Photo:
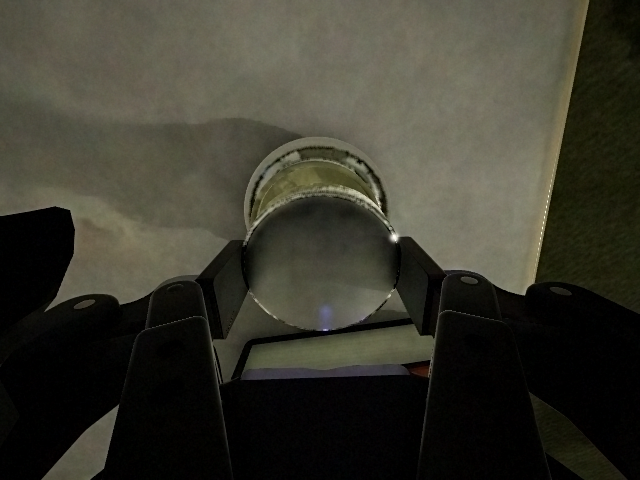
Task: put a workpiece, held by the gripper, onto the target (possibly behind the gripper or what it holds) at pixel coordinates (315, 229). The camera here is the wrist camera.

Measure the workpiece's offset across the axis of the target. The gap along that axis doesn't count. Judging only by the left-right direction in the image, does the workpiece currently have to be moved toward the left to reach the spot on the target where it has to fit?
Yes

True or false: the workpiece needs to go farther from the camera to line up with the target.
False

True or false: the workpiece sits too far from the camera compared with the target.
True

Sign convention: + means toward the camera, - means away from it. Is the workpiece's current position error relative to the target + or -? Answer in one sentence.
The error is -.

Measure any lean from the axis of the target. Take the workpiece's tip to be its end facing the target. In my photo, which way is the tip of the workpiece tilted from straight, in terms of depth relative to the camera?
Toward the camera

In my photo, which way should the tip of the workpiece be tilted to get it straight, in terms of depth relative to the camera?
Away from the camera

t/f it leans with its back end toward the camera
false
